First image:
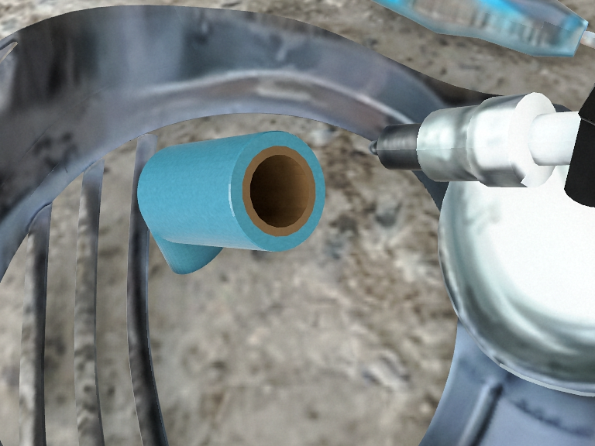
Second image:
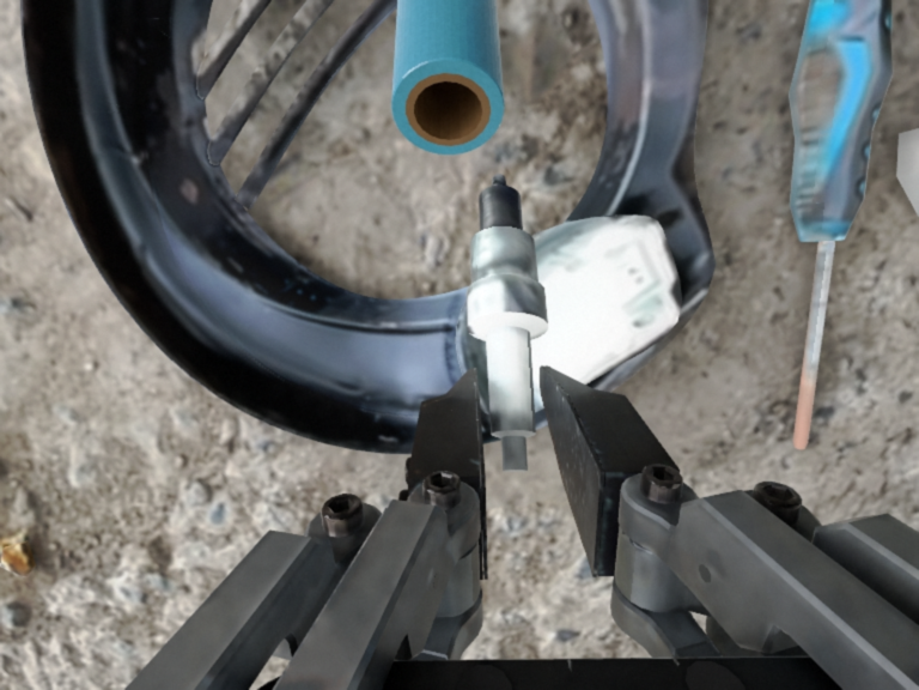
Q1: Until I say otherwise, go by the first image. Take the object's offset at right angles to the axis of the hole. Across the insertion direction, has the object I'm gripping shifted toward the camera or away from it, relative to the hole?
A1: It has shifted away from the camera.

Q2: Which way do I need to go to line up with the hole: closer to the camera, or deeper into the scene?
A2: Closer to the camera.

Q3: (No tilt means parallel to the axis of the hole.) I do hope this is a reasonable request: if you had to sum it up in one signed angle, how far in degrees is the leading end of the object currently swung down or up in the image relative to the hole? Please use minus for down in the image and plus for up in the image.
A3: +2°

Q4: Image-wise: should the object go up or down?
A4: Down

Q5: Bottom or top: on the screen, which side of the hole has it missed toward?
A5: top

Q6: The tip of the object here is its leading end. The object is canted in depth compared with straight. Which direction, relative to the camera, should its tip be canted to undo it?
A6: Away from the camera
